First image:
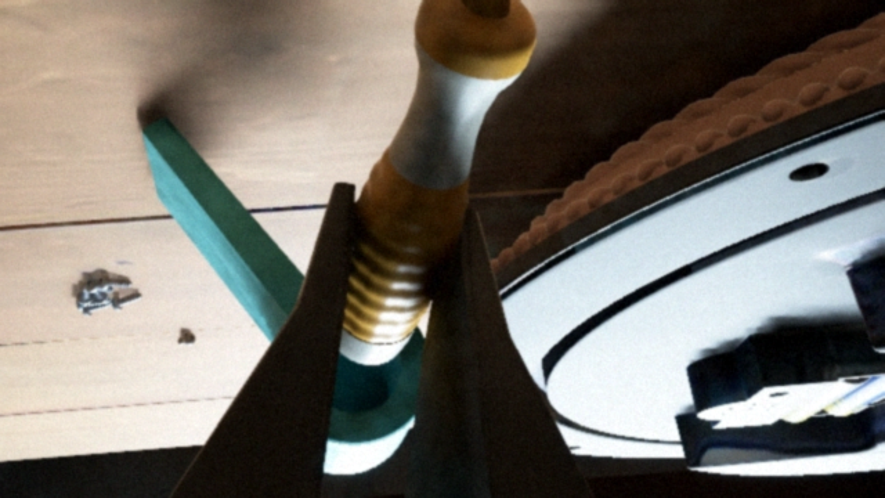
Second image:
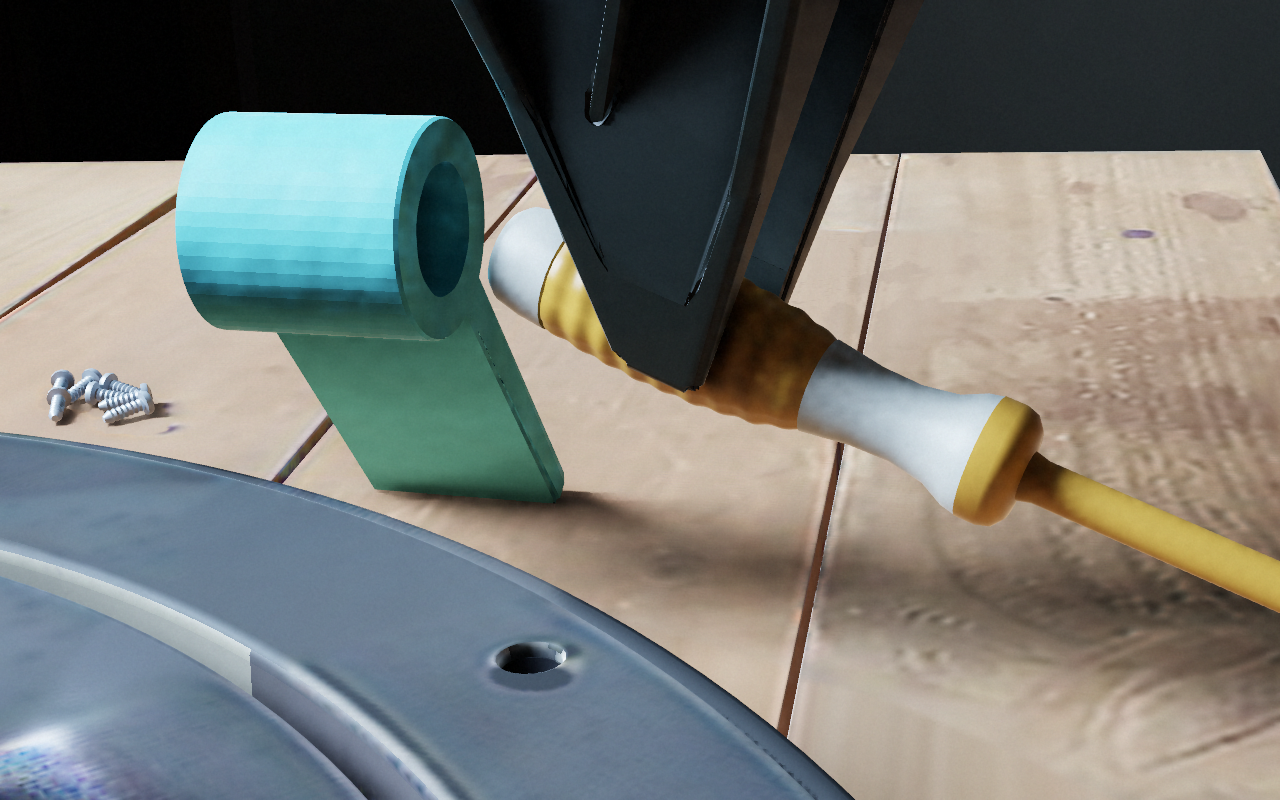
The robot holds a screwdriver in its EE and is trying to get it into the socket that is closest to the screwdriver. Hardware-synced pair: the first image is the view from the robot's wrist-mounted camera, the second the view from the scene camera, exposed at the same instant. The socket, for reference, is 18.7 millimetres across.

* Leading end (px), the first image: (364, 341)
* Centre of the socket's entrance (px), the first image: (354, 365)
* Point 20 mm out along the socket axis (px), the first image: (363, 334)
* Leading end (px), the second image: (506, 248)
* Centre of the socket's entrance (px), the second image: (443, 229)
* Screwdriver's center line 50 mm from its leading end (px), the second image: (833, 391)
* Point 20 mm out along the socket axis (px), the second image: (580, 234)
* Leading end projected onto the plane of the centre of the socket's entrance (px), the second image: (441, 245)
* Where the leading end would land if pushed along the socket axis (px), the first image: (360, 355)

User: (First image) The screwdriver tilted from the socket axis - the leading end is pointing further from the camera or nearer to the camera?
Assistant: Nearer

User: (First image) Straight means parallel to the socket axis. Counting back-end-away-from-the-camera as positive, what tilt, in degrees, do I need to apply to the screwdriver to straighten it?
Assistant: -20 degrees

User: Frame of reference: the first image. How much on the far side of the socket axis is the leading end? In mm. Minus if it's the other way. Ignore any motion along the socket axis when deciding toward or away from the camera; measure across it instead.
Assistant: +2.3

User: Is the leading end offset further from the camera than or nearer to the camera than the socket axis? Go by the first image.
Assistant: Further

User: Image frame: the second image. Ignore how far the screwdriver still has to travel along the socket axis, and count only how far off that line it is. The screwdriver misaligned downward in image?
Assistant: Yes

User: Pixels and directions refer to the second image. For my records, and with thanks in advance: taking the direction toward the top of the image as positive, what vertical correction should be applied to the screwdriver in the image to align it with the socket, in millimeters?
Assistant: +2.3 mm
